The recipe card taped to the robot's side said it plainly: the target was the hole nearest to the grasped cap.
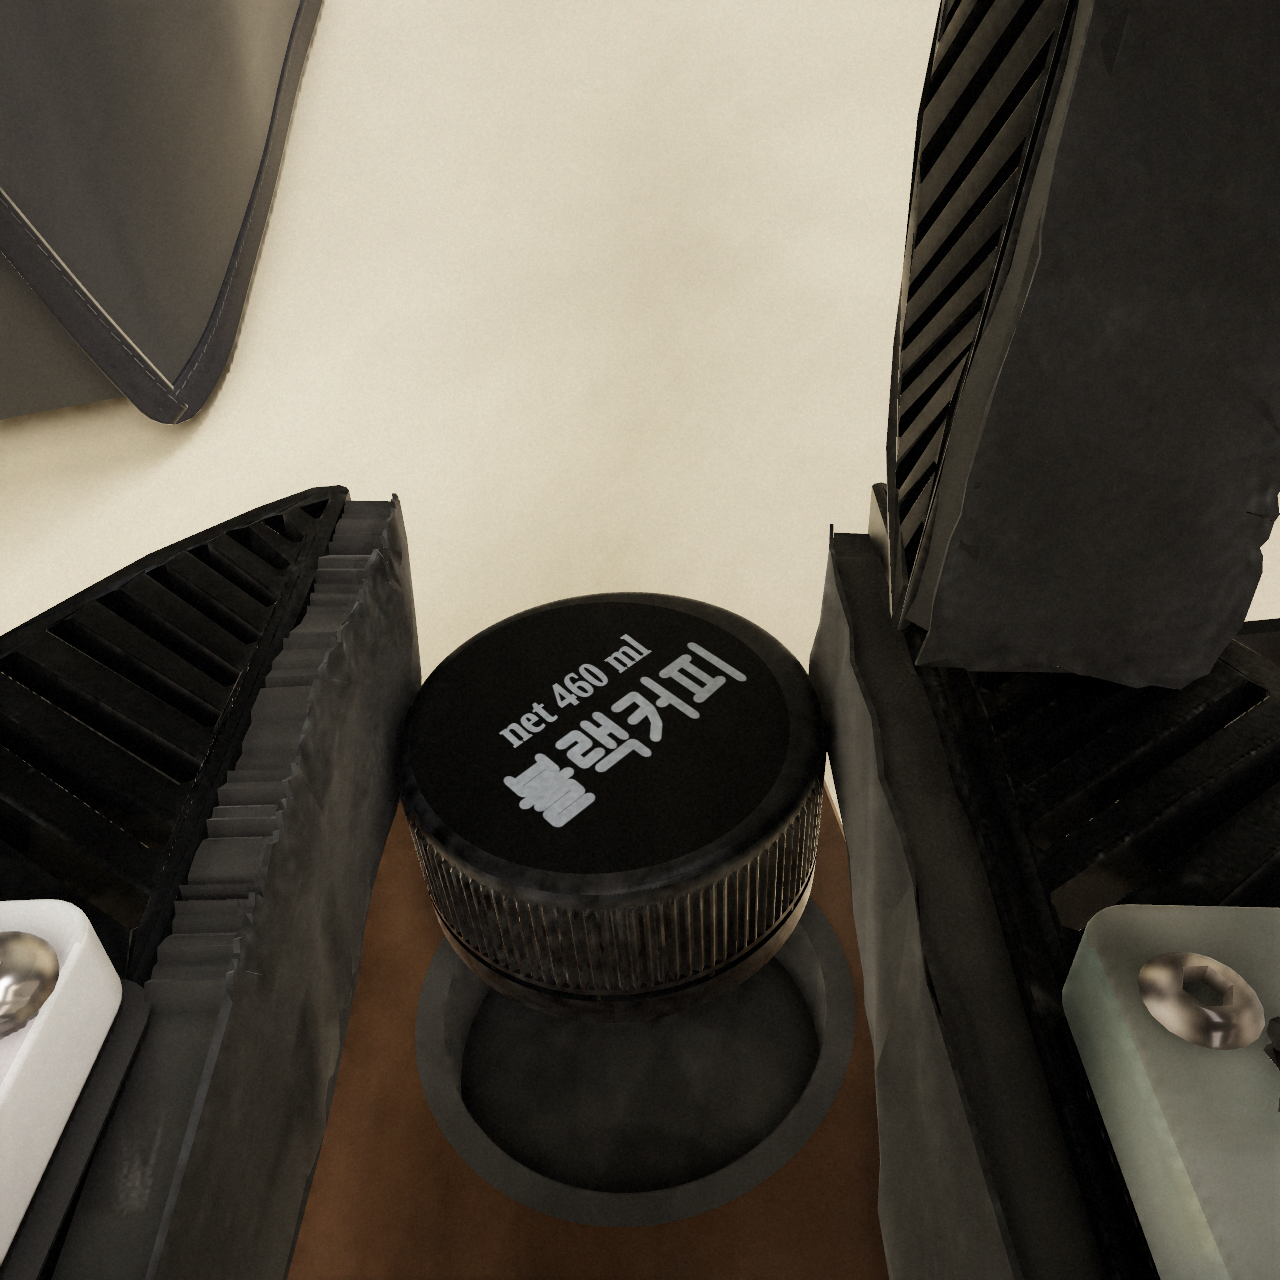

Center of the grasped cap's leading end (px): [622, 850]

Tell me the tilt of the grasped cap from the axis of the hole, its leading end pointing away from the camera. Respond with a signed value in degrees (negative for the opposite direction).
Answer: 1

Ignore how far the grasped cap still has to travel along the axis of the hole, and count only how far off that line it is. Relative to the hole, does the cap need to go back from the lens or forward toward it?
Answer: Forward toward the lens, 8 mm.

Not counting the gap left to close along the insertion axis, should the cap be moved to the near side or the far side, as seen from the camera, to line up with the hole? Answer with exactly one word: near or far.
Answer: near
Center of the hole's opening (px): [635, 997]
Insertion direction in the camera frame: [0.05, 0.77, 0.64]
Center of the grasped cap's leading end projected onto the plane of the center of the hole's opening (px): [630, 937]
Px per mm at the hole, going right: 9.3
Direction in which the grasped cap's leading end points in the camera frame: [0.04, 0.76, 0.65]
